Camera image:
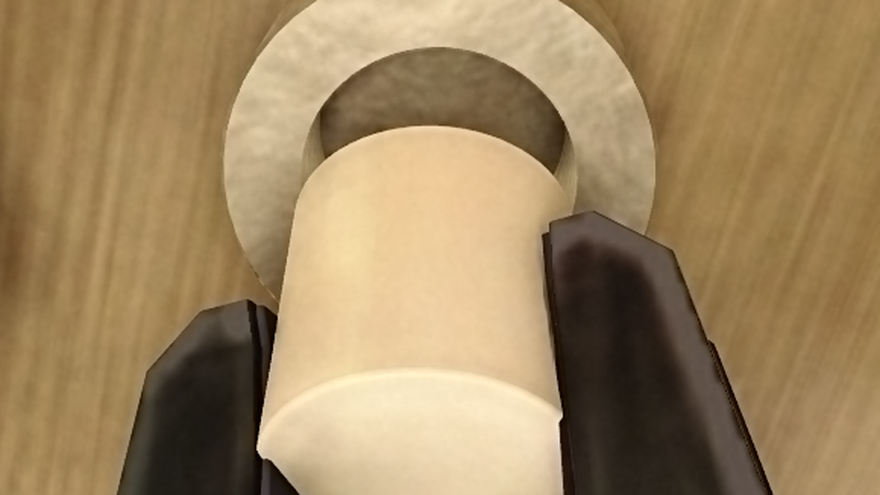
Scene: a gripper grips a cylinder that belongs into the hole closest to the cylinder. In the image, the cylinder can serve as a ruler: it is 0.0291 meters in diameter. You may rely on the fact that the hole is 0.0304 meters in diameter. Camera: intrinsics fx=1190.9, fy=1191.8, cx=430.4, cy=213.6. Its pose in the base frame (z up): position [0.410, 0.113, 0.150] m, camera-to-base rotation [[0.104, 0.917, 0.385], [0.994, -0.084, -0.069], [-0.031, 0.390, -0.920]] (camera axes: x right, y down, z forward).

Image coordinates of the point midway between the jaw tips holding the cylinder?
[427, 314]

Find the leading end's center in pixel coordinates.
[433, 229]

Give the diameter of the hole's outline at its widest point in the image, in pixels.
276

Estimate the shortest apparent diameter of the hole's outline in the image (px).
256

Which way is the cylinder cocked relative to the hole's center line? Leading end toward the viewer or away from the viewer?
Toward

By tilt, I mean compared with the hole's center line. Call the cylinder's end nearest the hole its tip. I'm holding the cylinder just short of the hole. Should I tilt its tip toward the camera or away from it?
Away from the camera.

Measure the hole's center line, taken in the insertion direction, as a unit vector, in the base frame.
[0.00, 0.00, -1.00]

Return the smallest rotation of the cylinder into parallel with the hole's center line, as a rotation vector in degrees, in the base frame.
[-3, -22, 0]

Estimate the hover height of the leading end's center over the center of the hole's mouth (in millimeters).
8

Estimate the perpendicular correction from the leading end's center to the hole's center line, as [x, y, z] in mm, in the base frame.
[-2.1, 0.5, 0.0]

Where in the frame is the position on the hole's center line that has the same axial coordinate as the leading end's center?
[436, 211]

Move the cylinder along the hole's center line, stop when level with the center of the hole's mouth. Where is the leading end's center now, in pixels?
[435, 200]

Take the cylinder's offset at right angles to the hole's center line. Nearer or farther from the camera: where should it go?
nearer

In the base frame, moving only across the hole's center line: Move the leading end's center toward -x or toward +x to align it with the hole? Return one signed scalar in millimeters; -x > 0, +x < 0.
+2

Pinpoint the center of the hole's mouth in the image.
[438, 182]

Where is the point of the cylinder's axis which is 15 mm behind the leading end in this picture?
[428, 342]

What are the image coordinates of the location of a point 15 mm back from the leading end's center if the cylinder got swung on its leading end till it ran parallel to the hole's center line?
[429, 294]

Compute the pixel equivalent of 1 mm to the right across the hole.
9.1

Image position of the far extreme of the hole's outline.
[429, 305]
